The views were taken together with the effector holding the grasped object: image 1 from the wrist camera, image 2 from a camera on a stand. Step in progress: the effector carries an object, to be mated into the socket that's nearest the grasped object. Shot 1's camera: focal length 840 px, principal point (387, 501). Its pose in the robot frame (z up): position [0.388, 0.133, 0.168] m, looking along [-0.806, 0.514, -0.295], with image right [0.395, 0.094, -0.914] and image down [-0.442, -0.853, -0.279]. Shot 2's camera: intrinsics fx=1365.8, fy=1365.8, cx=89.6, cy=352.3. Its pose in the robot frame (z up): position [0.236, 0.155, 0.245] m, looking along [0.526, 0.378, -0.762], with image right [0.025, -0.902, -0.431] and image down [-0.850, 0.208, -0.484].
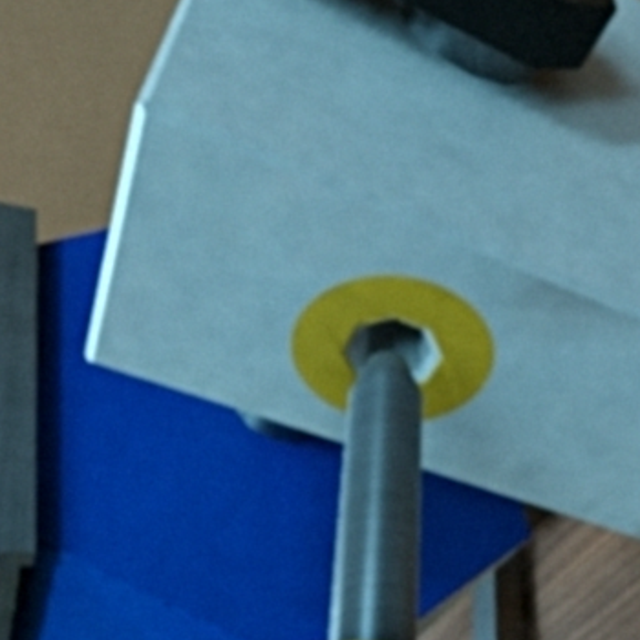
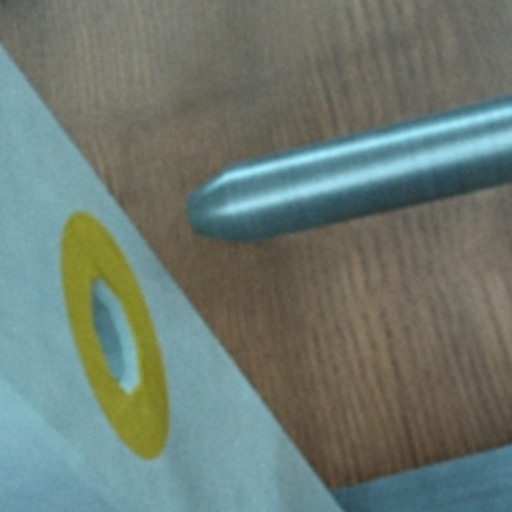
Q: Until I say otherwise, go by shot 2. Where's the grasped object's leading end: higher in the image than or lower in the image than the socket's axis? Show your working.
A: Leading end at (191, 216), socket at (117, 335)
Gap along the axis ≈ 10.3 mm
Pushed straight in, it lands at (97, 248)
Its miss has a component of 89.2 px toward the top of the picture
Scale that way ≈ 9.91 px/mm
Offset = 89.2 / 9.91 = 9.0 mm
Answer: higher
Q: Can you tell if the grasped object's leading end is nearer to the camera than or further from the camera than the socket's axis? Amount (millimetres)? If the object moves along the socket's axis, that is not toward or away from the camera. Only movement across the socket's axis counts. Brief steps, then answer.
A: Shot 2: leading end at (191, 216), socket at (117, 335)
Shot 1: leading end at (388, 361), socket at (392, 356)
Let g be the gap along the axis, d the offset away from shot 2's camera, and s the offset downward in shot 2
s ≈ -9.0 mm
In shot 2 it looks 10.5 mm out along the axis: 0.95 g + 0.31 d + 0.01 s = 10.5
In shot 1 it looks -0.4 mm across the axis (right is positive): 0.95 d + 0.31 s = -0.4
Solving: g = 10.3 mm, d = 2.5 mm
Answer: further, 2.5 mm
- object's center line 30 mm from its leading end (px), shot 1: (374, 612)
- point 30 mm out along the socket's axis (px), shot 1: (376, 556)
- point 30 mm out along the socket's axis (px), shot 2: (410, 242)
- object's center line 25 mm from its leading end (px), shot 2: (445, 155)
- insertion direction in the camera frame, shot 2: [-0.90, 0.28, 0.33]
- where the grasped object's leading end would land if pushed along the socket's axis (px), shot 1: (393, 299)
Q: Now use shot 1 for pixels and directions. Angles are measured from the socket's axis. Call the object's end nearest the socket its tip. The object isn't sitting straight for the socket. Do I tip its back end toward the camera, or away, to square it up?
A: Toward
